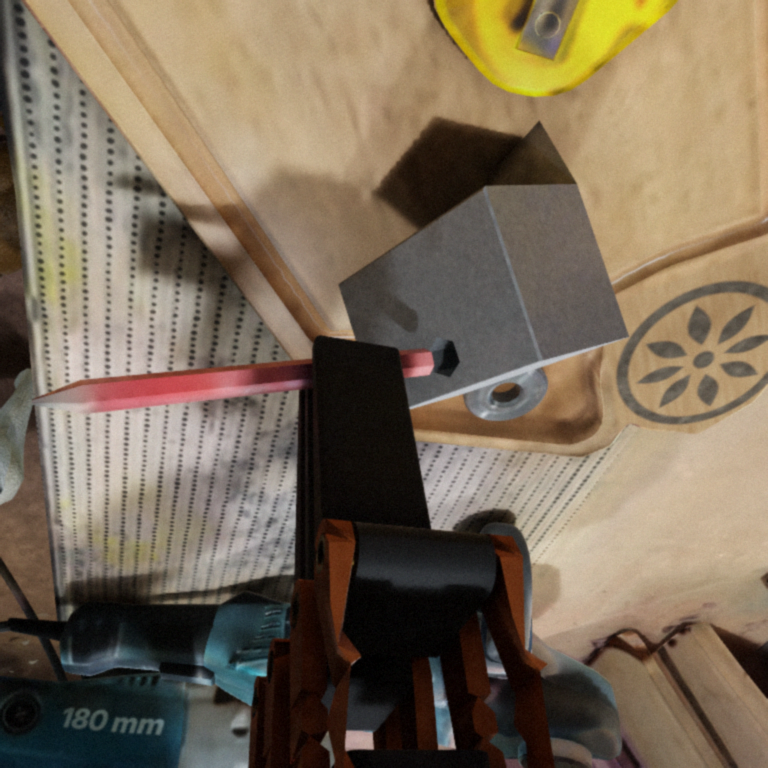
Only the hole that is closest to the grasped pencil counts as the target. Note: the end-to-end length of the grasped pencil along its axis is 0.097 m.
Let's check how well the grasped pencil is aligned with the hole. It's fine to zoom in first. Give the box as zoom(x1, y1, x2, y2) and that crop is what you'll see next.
zoom(400, 300, 530, 430)
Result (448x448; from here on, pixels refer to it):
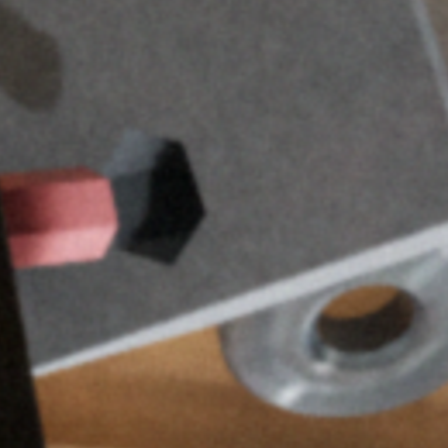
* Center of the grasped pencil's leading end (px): (92, 212)
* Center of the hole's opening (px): (150, 197)
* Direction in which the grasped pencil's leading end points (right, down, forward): [0.88, -0.10, 0.47]
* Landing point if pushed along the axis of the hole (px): (187, 189)
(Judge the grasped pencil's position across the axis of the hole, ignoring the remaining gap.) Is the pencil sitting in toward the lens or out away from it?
in
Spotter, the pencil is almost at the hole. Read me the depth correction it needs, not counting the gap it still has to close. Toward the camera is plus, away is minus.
-5 mm
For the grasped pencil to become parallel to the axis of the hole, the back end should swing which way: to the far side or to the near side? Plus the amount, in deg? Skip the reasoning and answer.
Near side, 10°
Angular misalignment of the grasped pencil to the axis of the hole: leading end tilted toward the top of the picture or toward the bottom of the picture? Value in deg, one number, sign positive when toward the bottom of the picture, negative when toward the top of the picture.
6
